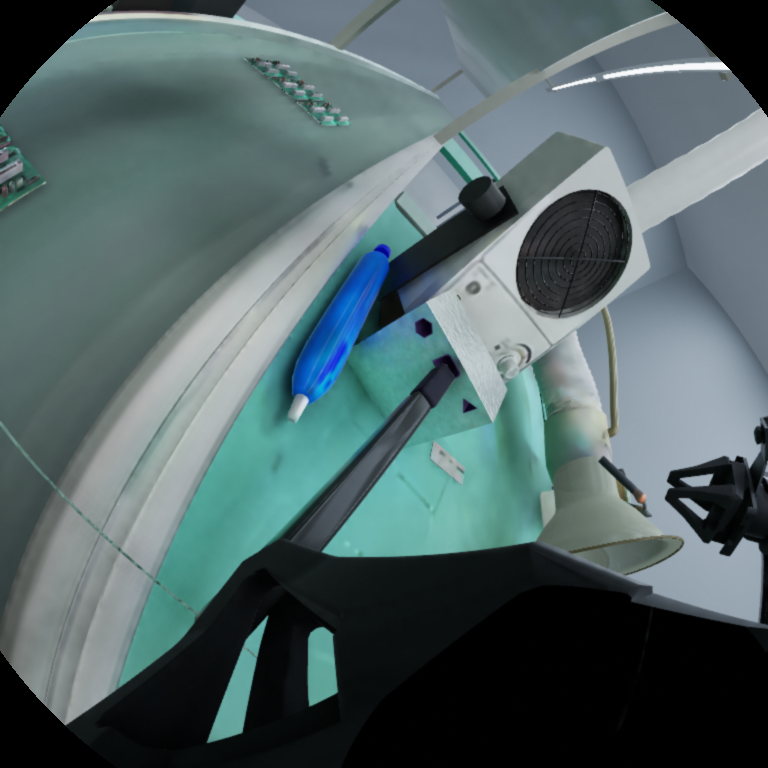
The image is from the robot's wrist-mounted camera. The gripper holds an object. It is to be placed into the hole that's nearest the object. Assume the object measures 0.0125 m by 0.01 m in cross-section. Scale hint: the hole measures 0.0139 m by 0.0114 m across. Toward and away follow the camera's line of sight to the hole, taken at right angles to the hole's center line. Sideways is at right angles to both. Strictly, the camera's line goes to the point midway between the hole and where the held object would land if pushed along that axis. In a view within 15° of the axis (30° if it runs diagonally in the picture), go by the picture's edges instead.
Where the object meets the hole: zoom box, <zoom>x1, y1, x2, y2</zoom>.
<zoom>400, 320, 500, 420</zoom>
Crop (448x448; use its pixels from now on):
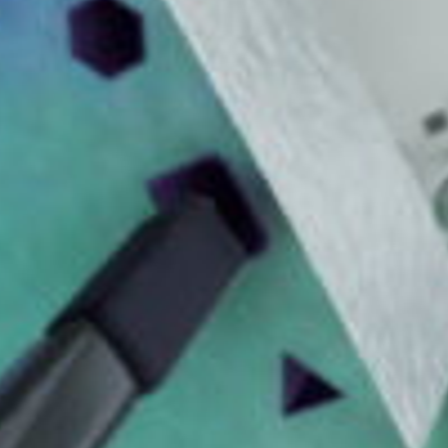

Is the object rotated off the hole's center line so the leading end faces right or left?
Left

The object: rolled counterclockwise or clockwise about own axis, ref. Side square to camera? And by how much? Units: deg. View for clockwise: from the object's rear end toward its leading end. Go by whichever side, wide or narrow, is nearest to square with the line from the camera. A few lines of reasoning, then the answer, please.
Across its leading end, its midline runs from (175, 202) to (224, 273)
Square to the camera, that would run from (165, 211) to (233, 265)
So it's rolled about 19° clockwise
Answer: Clockwise, 19 degrees

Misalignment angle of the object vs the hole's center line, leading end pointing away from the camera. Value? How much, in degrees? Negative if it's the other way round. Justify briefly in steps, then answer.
If it were straight, the object would be seen about 31° from end-on
It's seen about 28° from end-on
Its rear end leans 31 - 28 = 3° toward the camera, so its leading end points away from the camera
Answer: +3

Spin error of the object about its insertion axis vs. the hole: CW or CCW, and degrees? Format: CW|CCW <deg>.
CCW 5

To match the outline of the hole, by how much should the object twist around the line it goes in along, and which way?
Clockwise, 5°.

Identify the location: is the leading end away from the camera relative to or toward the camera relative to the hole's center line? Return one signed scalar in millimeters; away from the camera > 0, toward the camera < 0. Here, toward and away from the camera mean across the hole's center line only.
+3.0

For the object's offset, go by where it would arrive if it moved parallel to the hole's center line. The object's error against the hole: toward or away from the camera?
Away
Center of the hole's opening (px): (209, 215)
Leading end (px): (199, 238)
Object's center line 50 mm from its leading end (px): (55, 418)
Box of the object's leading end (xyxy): [147, 185, 253, 289]
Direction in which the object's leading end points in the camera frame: [0.46, -0.40, 0.80]
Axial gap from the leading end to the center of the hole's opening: 0.9 mm
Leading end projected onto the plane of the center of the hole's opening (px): (202, 235)
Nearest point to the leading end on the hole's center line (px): (207, 218)
